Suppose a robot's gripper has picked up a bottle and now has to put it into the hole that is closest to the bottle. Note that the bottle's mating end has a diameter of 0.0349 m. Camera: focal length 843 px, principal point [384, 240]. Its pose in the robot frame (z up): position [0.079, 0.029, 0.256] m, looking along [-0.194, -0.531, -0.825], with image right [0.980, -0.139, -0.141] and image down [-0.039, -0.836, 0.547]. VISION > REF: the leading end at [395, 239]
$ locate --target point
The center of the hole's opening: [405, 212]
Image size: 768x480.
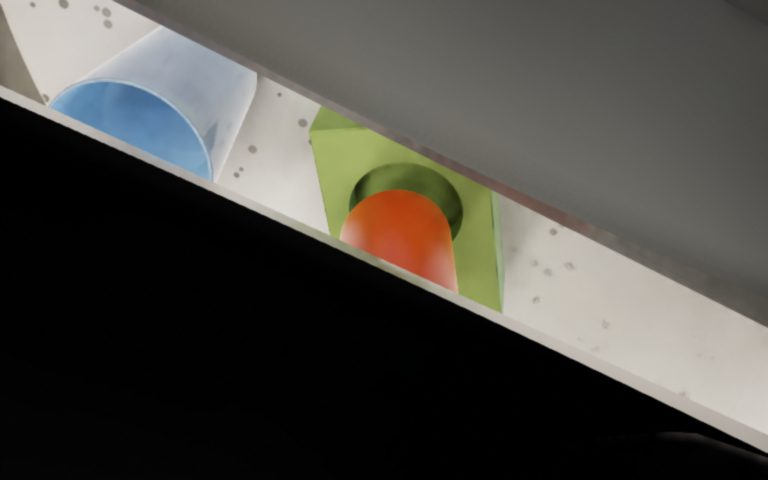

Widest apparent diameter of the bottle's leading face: 110 px
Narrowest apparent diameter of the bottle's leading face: 100 px
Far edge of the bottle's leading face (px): [385, 288]
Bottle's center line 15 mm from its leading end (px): [398, 260]
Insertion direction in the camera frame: [0.14, -0.55, 0.83]
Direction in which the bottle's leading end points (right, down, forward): [-0.04, -0.40, 0.91]
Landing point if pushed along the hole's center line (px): [398, 226]
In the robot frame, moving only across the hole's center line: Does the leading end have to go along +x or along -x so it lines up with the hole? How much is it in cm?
+x, 0.3 cm
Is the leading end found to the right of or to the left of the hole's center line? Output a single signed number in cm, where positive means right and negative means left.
-0.1
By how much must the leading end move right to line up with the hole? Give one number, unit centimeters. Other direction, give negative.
+0.1
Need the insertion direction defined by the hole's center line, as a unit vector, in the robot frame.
[0.00, 0.00, -1.00]
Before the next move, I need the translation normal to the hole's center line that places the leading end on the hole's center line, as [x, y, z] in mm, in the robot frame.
[2.8, 5.1, 0.0]
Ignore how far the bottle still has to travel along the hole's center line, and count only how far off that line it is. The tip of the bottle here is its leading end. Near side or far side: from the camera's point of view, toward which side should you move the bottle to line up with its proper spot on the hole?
Near side
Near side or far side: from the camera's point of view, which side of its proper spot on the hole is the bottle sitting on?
Far side
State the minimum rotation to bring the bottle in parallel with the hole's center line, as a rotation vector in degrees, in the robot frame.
[8, -12, 0]
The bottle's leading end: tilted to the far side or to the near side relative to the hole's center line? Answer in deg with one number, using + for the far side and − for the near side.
+12
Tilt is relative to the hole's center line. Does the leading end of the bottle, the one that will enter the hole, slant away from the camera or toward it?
away
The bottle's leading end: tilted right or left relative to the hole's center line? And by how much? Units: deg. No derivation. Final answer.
Left, 9 degrees
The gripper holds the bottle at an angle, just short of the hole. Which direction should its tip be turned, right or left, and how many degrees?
Right, 9 degrees
